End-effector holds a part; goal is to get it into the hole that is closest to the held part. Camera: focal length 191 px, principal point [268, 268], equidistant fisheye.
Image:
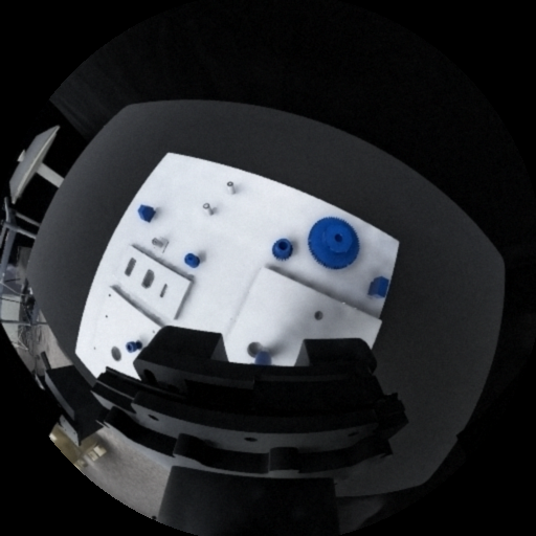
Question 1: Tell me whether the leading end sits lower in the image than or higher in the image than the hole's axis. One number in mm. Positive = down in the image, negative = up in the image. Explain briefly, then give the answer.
Leading end at [263, 358], hole at [255, 350]
Gap along the axis ≈ 7.9 mm
Pushed straight in, it lands at [263, 356]
Its miss has a component of 6.0 px down in the image
Scale that way ≈ 0.93 px/mm
Offset = 6.0 / 0.93 = 6.5 mm
So: 6.5

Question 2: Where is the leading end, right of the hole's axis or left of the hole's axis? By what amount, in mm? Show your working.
Leading end at [263, 358], hole at [255, 350]
Gap along the axis ≈ 7.9 mm
Pushed straight in, it lands at [263, 356]
Its miss has a component of 8.1 px right
Scale that way ≈ 0.99 px/mm
Offset = 8.1 / 0.99 = 8.2 mm
So: 8.2 mm right

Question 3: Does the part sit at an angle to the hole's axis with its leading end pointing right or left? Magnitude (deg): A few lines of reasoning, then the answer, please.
Leading end at [263, 358]
10 mm back along its center line: [263, 362]
If it were straight, that would be at [263, 361]
The difference has a component of 0.0 px left
At about 1.09 px/mm, that's 0.0 / 1.09 = 0.0 mm
Its rear end leans asin(0.0 / 10) = 0° that way
So: 0 degrees

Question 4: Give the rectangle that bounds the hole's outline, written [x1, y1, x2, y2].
[247, 342, 264, 357]

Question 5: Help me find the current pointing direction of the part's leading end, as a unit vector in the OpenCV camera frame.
[0.01, 0.06, 1.00]

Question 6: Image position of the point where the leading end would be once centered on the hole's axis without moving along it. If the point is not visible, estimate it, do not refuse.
[255, 351]
